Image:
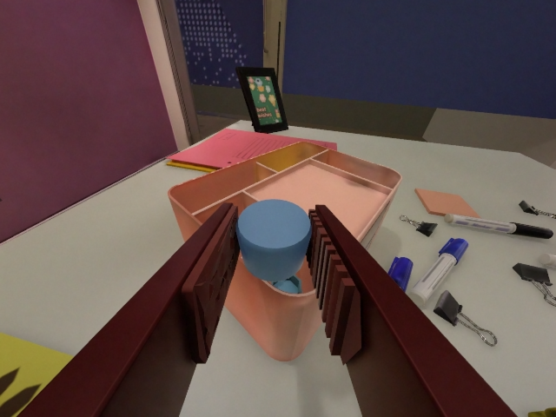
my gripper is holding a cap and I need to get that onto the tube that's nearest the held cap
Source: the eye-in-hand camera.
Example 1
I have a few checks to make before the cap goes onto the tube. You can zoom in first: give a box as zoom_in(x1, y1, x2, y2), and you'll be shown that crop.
zoom_in(160, 190, 360, 390)
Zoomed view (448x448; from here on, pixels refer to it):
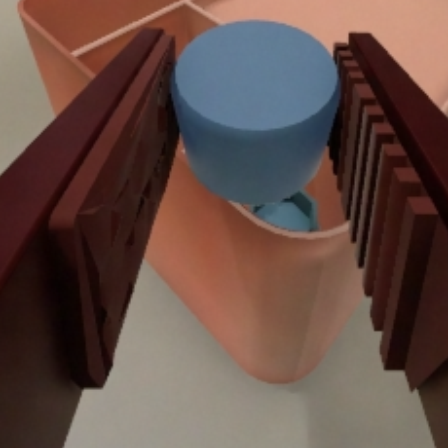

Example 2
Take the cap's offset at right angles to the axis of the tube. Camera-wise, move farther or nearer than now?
Farther

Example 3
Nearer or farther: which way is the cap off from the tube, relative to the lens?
Nearer

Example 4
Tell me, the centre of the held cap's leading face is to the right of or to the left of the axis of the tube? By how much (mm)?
Left, 8 mm

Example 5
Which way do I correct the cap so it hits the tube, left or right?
right
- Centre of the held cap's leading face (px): (254, 147)
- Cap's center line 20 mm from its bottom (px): (256, 71)
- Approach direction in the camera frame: [-0.06, 0.79, 0.61]
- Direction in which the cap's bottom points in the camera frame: [-0.03, 0.78, 0.62]
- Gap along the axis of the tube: 44 mm
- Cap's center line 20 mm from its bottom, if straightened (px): (259, 70)
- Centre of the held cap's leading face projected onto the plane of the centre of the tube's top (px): (247, 256)
